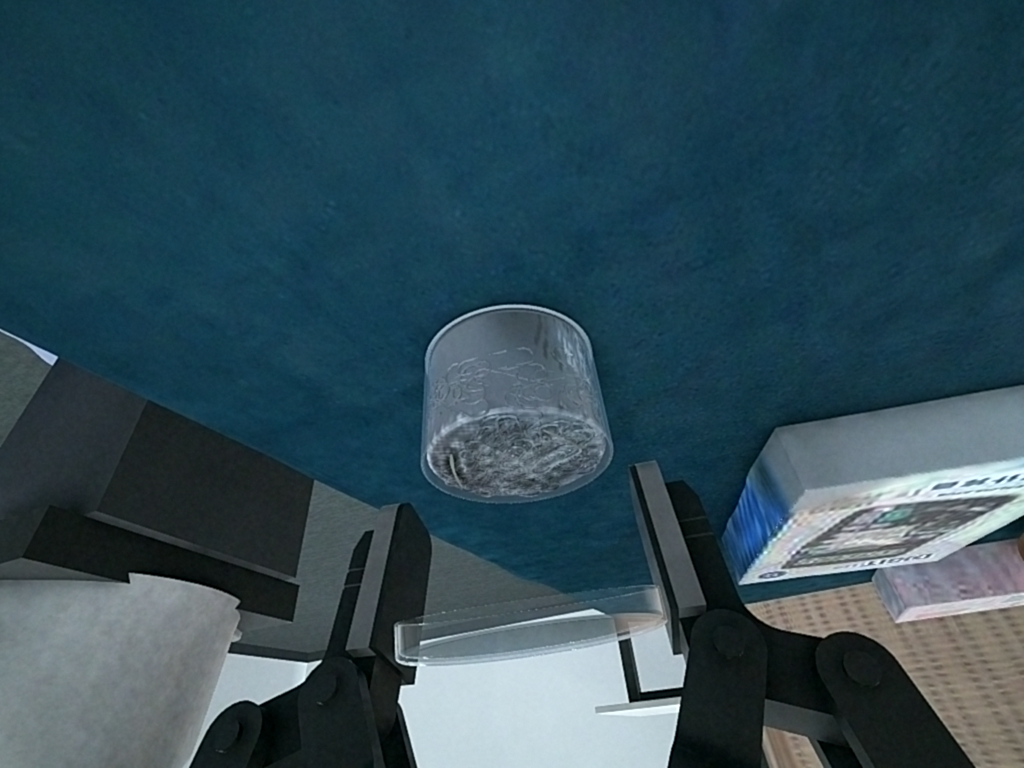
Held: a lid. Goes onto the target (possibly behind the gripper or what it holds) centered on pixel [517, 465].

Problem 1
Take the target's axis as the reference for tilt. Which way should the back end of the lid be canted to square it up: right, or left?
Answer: It should be canted left.

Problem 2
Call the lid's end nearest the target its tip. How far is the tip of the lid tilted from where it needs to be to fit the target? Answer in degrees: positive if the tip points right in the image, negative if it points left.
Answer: -3°

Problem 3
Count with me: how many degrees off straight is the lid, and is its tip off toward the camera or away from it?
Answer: 15 degrees, toward the camera.

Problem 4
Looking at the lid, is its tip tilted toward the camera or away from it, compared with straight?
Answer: toward

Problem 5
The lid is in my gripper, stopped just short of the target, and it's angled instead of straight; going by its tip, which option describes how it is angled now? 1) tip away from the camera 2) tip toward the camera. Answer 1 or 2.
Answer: 2

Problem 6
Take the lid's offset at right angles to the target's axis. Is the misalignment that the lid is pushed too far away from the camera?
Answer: No
